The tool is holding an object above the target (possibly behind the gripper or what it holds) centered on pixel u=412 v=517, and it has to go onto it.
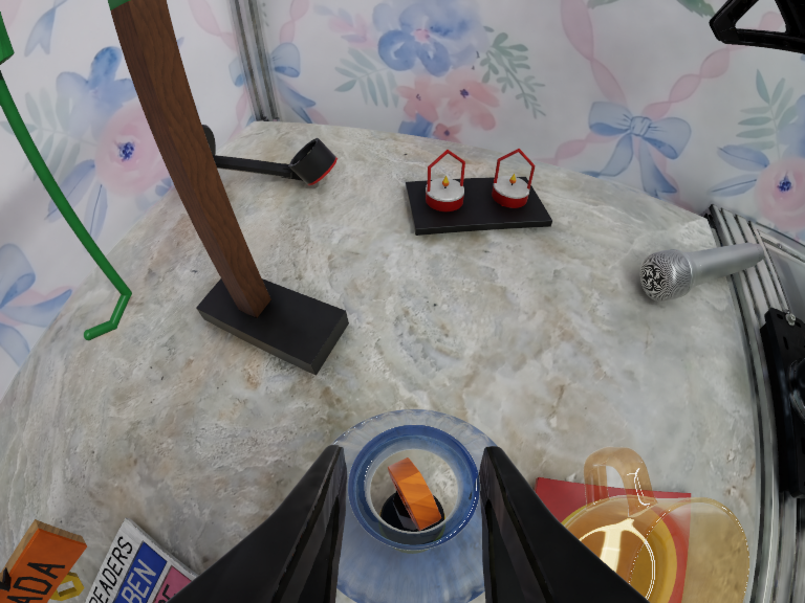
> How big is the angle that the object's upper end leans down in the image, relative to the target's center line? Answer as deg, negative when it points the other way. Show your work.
Bottom at (413, 511)
10 mm back along its center line: (413, 509)
If it were straight, that would be at (413, 508)
The difference has a component of 0.4 px down in the image
At about 2.32 px/mm, that's 0.4 / 2.32 = 0.2 mm
Its upper end leans asin(0.2 / 10) = 1° that way, so its bottom points up in the image
Answer: 1
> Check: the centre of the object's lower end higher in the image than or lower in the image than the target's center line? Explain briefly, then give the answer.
Bottom at (413, 511), target at (412, 517)
Gap along the axis ≈ 7.2 mm
Pushed straight on, it lands at (413, 512)
Its miss has a component of 5.1 px up in the image
Scale that way ≈ 2.1 px/mm
Offset = 5.1 / 2.1 = 2.4 mm
Answer: Higher
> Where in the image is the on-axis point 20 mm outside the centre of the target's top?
(412, 513)
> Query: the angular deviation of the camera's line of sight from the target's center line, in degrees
5°
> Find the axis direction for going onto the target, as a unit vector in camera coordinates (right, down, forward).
[0.02, 0.61, 0.79]
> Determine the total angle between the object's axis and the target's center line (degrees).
1°
